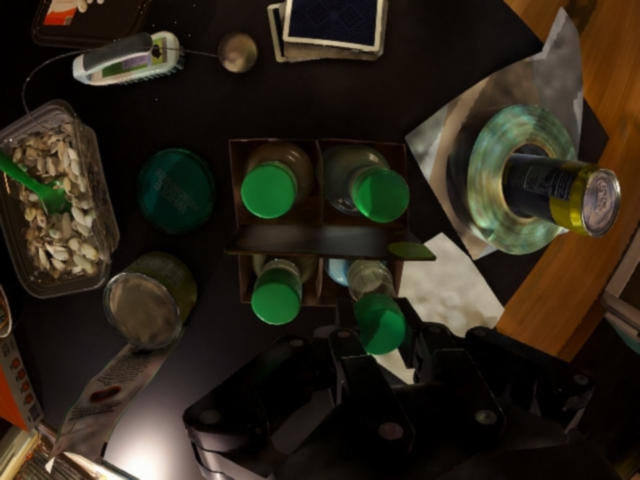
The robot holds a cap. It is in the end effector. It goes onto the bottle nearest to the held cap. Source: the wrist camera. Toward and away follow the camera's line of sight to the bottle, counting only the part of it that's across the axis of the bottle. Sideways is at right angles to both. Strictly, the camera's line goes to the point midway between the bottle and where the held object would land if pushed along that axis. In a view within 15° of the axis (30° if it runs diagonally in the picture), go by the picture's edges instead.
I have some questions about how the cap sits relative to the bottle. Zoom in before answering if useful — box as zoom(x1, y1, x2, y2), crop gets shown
zoom(310, 260, 410, 360)
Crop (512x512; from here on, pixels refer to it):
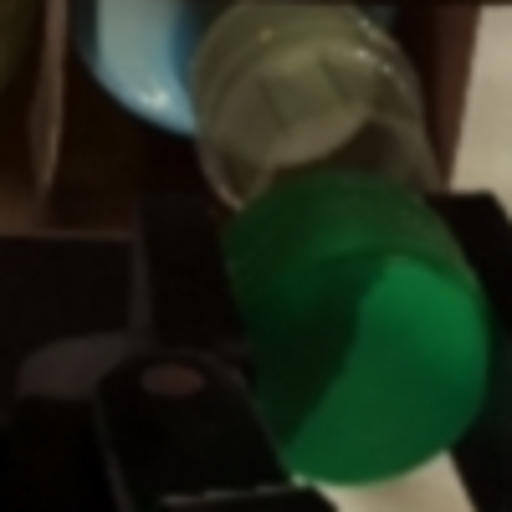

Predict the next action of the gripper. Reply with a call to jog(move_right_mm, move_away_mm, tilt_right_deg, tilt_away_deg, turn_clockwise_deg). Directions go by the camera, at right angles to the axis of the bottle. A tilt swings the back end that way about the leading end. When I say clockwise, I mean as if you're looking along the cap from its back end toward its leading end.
jog(5.6, -3.6, 0, 5, 0)
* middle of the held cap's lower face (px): (328, 286)
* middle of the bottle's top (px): (347, 194)
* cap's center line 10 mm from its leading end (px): (347, 332)
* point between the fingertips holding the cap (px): (309, 280)
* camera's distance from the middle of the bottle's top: 17.1 cm
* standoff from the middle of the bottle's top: 8.7 mm
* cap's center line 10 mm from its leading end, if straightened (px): (351, 338)
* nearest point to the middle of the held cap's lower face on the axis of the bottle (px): (367, 234)
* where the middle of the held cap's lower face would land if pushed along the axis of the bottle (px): (310, 244)
